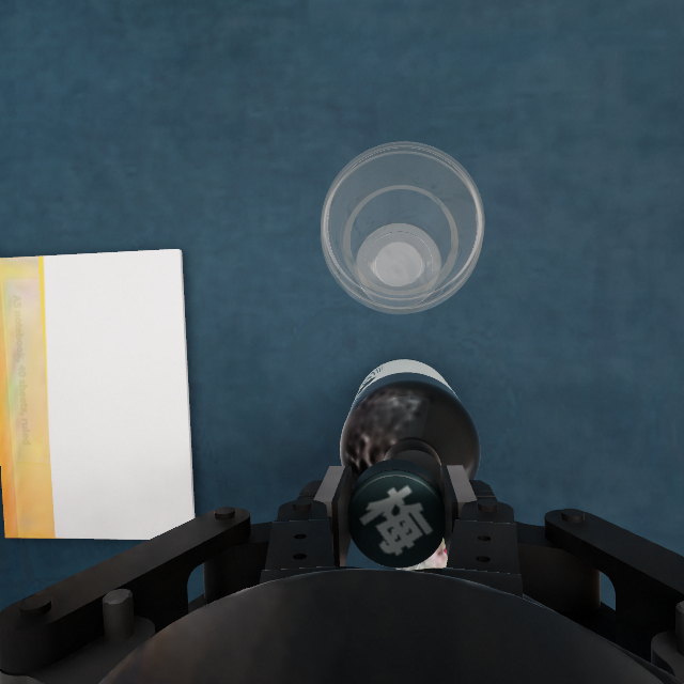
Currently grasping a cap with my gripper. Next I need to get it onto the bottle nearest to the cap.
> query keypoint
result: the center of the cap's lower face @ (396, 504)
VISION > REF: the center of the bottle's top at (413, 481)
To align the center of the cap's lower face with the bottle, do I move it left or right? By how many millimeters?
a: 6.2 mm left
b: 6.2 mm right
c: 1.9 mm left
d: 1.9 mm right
b
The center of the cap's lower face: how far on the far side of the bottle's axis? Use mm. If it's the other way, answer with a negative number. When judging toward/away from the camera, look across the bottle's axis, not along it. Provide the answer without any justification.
-2.3
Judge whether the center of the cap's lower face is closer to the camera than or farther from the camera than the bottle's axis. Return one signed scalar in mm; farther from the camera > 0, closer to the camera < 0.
-2.3
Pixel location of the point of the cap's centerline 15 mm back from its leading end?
(396, 520)
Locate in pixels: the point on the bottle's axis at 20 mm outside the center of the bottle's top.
(415, 498)
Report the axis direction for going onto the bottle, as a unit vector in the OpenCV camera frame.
[0.09, -0.05, 0.99]
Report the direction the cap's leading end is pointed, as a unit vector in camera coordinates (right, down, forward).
[0.10, -0.03, 0.99]
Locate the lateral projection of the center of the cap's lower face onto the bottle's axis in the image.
(416, 510)
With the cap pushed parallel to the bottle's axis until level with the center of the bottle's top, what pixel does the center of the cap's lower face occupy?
(396, 476)
